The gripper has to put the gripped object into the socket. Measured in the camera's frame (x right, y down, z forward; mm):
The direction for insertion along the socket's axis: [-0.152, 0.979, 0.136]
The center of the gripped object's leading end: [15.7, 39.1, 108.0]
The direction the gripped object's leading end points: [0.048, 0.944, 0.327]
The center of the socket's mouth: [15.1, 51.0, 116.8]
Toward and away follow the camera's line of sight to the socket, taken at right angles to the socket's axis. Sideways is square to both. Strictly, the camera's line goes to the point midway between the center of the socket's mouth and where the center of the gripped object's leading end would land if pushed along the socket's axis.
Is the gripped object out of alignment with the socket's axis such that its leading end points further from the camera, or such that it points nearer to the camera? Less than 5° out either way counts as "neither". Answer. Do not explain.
Further

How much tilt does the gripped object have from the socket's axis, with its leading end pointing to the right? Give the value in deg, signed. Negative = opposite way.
8

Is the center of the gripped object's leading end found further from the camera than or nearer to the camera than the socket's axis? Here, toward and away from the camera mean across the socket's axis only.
Nearer
